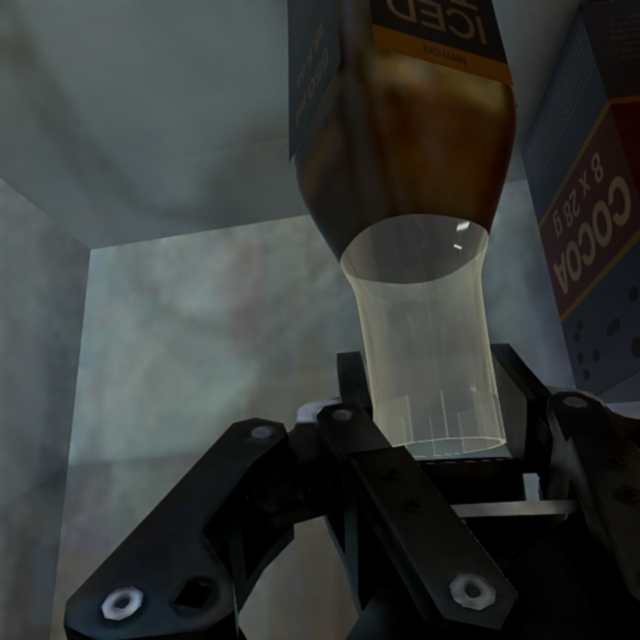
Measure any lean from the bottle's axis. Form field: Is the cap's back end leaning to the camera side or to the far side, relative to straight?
The back end leans 8° to the far side.
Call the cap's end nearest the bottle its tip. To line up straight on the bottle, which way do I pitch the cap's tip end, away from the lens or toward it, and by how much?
Away from the lens, 8°
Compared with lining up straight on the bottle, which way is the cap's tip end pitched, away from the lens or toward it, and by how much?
Toward the lens, 8°
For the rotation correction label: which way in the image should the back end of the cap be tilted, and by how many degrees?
Right, 2°
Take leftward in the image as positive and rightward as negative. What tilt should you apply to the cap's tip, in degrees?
2°
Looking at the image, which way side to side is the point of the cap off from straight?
Right
